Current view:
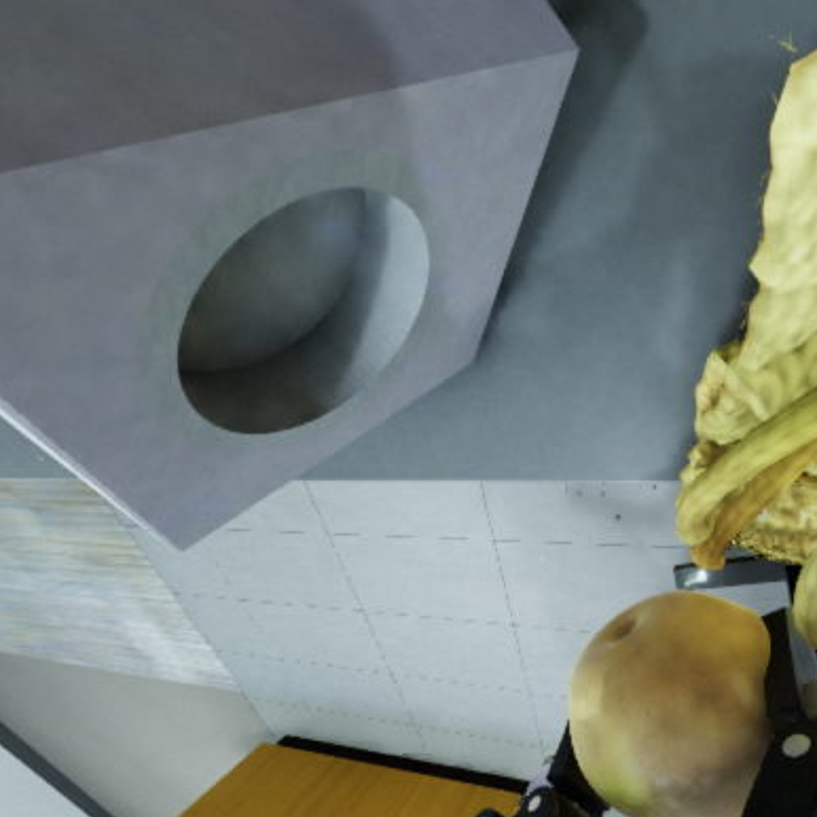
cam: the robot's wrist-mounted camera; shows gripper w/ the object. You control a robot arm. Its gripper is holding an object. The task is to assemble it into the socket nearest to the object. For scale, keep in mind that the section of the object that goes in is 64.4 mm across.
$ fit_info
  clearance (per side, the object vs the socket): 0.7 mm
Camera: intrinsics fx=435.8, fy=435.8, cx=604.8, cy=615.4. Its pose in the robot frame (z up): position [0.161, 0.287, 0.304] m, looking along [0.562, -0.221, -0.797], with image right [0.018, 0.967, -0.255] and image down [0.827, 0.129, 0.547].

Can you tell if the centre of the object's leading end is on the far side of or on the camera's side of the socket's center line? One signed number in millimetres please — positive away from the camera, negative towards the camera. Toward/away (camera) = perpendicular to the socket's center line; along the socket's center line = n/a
-8.3
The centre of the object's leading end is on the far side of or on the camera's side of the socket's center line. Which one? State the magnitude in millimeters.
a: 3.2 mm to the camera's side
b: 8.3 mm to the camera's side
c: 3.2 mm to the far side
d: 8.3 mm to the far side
b
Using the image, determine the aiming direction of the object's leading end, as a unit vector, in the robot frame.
[-0.78, -0.62, -0.06]
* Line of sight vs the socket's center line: 62°
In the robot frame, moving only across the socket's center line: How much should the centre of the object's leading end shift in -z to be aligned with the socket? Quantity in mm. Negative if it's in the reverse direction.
6.6
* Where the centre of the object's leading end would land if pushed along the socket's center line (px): [309, 312]
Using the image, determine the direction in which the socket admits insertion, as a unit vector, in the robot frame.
[-0.72, -0.69, 0.00]
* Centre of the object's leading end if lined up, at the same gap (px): [612, 622]
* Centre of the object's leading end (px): [619, 626]
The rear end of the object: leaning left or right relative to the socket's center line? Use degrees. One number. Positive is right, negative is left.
-6
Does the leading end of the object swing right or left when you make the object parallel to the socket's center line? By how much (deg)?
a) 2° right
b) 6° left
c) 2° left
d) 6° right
b
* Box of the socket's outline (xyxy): [177, 187, 428, 434]
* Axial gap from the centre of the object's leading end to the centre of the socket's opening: 99.4 mm
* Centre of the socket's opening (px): [324, 331]
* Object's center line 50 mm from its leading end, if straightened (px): [730, 739]
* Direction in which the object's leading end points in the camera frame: [-0.60, -0.76, -0.26]
